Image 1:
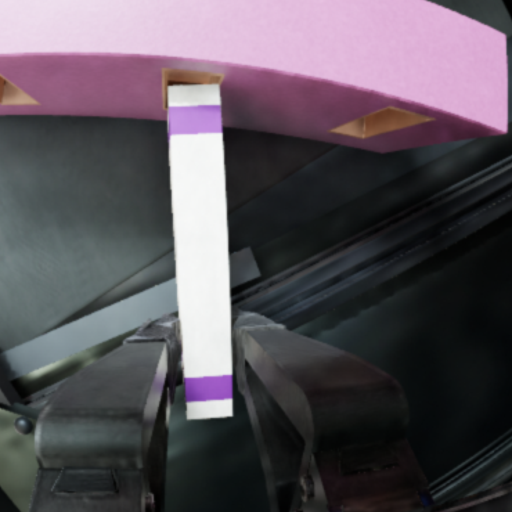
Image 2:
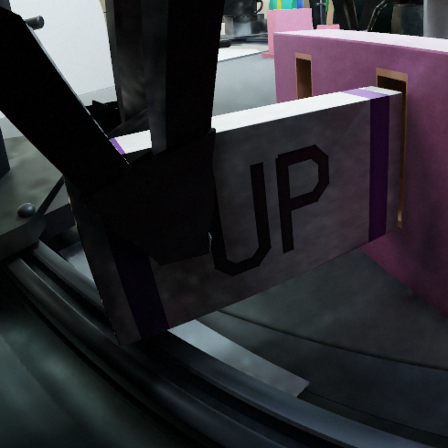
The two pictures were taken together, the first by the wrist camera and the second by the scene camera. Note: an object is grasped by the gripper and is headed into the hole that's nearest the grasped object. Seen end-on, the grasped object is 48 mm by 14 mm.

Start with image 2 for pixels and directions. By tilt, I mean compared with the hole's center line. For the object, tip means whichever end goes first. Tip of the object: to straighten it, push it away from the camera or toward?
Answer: Toward
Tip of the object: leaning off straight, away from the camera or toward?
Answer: Away
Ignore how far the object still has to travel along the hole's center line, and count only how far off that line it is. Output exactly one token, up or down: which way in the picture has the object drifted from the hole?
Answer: down
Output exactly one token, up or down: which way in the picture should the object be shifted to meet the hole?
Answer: up
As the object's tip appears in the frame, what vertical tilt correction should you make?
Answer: Tip tilted down
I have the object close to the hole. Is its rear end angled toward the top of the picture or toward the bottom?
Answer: Bottom
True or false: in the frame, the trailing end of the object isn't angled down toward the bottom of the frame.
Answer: False
